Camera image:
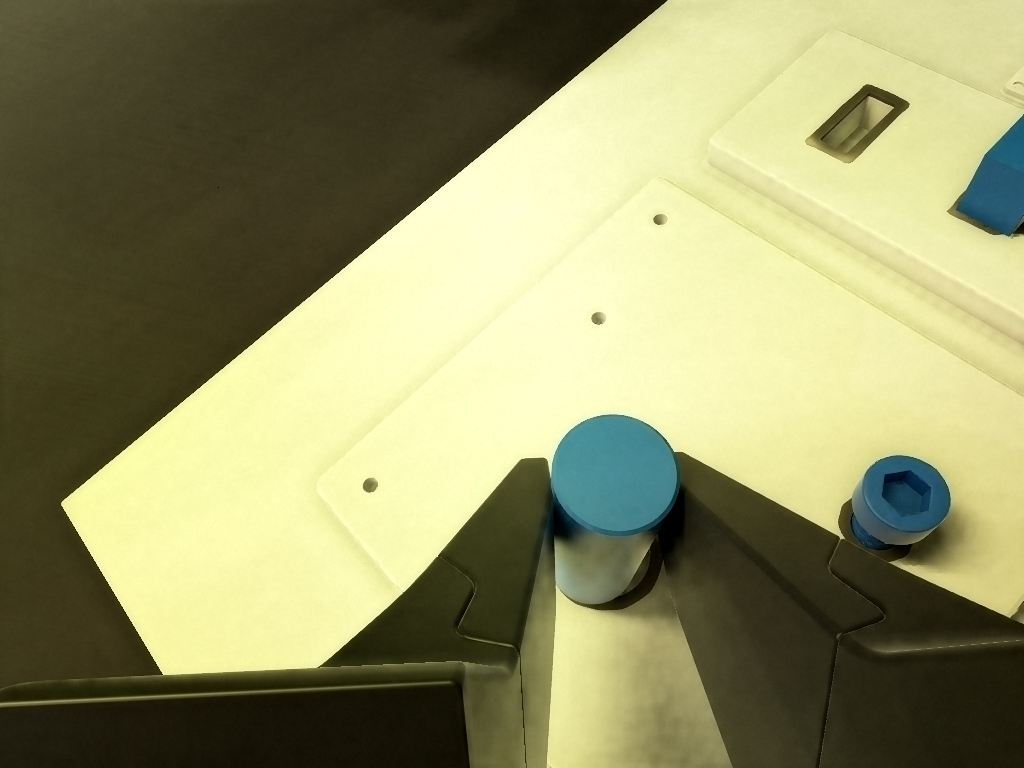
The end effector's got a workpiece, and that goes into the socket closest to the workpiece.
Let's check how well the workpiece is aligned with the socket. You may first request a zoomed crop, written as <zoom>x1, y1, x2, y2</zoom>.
<zoom>430, 380, 700, 650</zoom>
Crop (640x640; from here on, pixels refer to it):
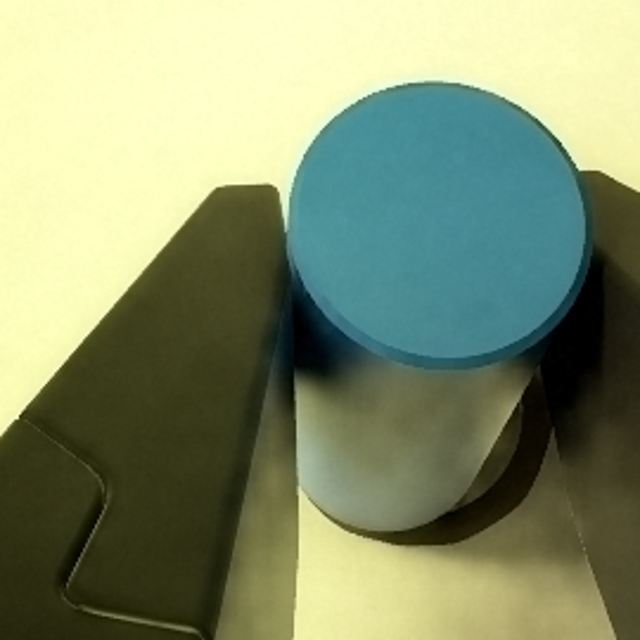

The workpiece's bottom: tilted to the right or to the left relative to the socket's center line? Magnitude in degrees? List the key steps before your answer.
Bottom at [381, 426]
30 mm back along its center line: [411, 318]
If it were straight, that would be at [342, 308]
The difference has a component of 68.6 px to the right
At about 15.99 px/mm, that's 68.6 / 15.99 = 4.3 mm
Its upper end leans asin(4.3 / 30) = 8° that way, so its bottom points to the left
Final answer: left, 8°

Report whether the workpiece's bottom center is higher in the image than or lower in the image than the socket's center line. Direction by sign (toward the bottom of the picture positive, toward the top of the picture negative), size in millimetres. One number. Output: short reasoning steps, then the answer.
Bottom at [381, 426], socket at [413, 407]
Gap along the axis ≈ 3.1 mm
Pushed straight in, it lands at [384, 436]
Its miss has a component of 27.4 px toward the bottom of the picture
Scale that way ≈ 12.51 px/mm
Offset = 27.4 / 12.51 = 2.2 mm
Final answer: +2.2

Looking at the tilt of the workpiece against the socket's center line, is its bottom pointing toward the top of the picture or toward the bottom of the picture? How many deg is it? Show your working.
Bottom at [381, 426]
30 mm back along its center line: [411, 318]
If it were straight, that would be at [342, 308]
The difference has a component of 12.1 px toward the bottom of the picture
At about 15.45 px/mm, that's 12.1 / 15.45 = 0.8 mm
Its upper end leans asin(0.8 / 30) = 2° that way, so its bottom points toward the top of the picture
Final answer: up, 2°
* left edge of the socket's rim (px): [306, 412]
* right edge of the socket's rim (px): [522, 402]
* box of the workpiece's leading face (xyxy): [278, 325, 484, 532]
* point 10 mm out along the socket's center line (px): [404, 373]
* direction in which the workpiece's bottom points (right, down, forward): [0.03, 0.44, 0.90]
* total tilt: 8°
